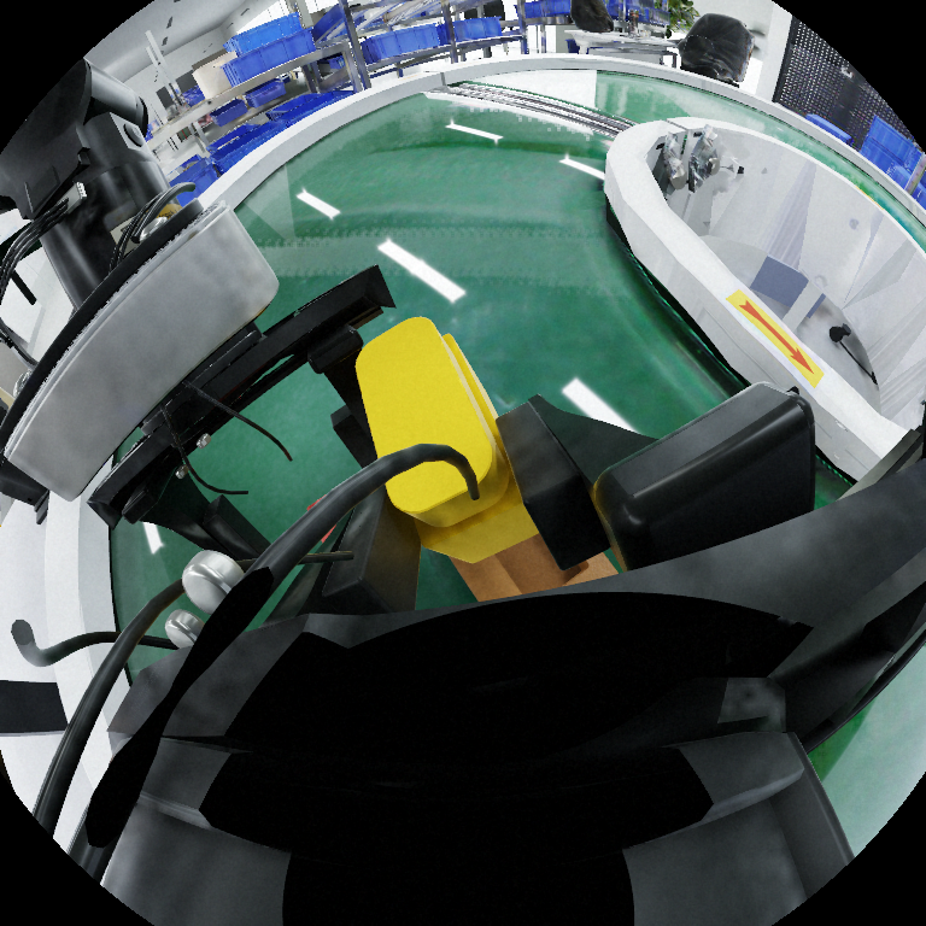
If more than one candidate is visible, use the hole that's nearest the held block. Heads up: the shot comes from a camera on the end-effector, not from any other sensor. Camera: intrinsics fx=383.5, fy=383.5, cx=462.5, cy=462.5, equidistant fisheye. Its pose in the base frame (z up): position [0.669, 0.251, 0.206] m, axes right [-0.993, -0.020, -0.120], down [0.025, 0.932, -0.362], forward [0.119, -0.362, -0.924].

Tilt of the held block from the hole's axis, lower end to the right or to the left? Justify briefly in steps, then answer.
Lower end at [478, 470]
50 mm back along its center line: [419, 407]
If it were straight, that would be at [462, 403]
The difference has a component of 44.2 px to the left
At about 3.81 px/mm, that's 44.2 / 3.81 = 11.6 mm
Its upper end leans asin(11.6 / 50) = 13° that way, so its lower end points to the right
=> Right
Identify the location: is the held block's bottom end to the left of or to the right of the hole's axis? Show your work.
Lower end at [478, 470], hole at [521, 531]
Gap along the axis ≈ 39.8 mm
Pushed straight in, it lands at [485, 499]
Its miss has a component of 34.8 px to the left
Scale that way ≈ 2.15 px/mm
Offset = 34.8 / 2.15 = 16.2 mm
=> Left
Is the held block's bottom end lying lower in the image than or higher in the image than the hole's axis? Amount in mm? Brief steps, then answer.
Lower end at [478, 470], hole at [521, 531]
Gap along the axis ≈ 39.8 mm
Pushed straight in, it lands at [485, 499]
Its miss has a component of 33.1 px toward the top of the picture
Scale that way ≈ 2.09 px/mm
Offset = 33.1 / 2.09 = 15.8 mm
=> Higher, 15.8 mm
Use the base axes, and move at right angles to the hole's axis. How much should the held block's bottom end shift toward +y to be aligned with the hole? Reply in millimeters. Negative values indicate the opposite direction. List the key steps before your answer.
Move to the right ≈ 16.2 mm, along [-1.00, -0.02, 0.00]
Move toward the bottom of the picture ≈ 15.9 mm, along [-0.02, 1.00, 0.00]
y: 16.2 × -0.02 + 15.9 × 1.0 = 15.6 mm
=> 15.6
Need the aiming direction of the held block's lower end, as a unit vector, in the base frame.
[-0.23, 0.00, -0.97]
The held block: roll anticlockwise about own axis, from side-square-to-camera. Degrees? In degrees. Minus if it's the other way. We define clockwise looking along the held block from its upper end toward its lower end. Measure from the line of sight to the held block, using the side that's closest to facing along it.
-18
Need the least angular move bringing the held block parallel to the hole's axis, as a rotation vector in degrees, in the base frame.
[0, -13, 0]
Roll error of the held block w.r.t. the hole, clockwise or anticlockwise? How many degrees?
Clockwise, 12 deg
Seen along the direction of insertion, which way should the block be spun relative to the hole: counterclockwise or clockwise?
It should be spun counterclockwise.
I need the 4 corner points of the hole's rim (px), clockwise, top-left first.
[454, 496], [509, 459], [590, 566], [532, 608]
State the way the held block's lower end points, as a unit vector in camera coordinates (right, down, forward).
[0.35, 0.35, 0.87]
